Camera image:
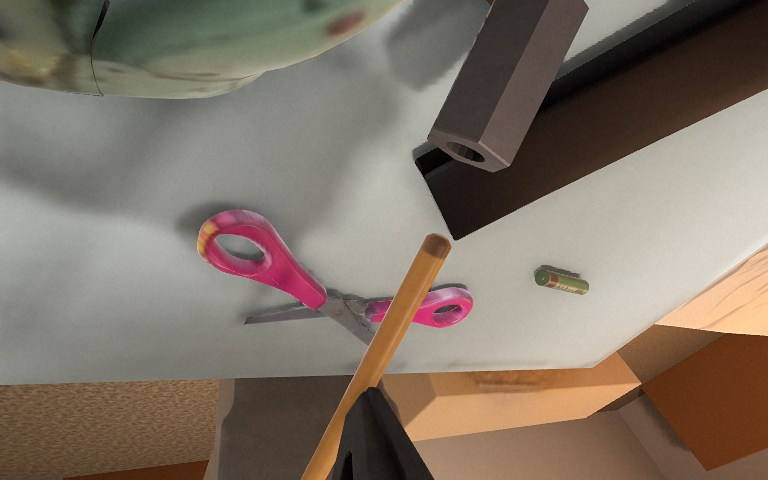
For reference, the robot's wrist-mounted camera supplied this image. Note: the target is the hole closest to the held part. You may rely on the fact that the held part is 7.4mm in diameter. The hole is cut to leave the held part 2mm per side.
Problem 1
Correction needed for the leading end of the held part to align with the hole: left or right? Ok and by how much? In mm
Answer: left, 4 mm

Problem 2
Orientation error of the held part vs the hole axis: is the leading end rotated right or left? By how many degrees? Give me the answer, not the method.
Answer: right, 1 degree

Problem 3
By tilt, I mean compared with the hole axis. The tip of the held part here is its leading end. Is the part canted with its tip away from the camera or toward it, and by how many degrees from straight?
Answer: Tip toward the camera, 15°

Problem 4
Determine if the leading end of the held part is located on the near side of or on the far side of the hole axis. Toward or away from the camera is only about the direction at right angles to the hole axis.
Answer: near side

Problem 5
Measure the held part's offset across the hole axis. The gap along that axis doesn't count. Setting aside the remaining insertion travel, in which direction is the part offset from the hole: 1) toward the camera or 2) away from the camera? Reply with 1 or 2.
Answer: 1

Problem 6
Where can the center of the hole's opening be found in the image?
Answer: (465, 152)

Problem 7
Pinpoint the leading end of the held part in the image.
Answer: (441, 236)

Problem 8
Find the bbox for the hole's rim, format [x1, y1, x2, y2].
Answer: [445, 141, 485, 162]

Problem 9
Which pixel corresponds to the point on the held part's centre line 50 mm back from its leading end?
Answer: (366, 377)

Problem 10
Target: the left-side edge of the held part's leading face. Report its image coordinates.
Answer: (428, 230)

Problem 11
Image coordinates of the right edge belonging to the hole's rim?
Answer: (485, 161)

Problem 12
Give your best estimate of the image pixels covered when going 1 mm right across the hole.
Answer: 3.8

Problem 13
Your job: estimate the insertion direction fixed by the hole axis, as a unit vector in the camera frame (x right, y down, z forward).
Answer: [0.44, -0.90, -0.06]

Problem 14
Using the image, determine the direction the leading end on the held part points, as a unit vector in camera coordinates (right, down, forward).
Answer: [0.40, -0.86, -0.31]

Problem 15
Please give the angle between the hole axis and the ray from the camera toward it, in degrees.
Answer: 75 degrees

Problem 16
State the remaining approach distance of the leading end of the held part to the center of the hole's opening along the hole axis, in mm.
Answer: 23 mm

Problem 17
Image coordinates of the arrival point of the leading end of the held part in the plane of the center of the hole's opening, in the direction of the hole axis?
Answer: (480, 157)
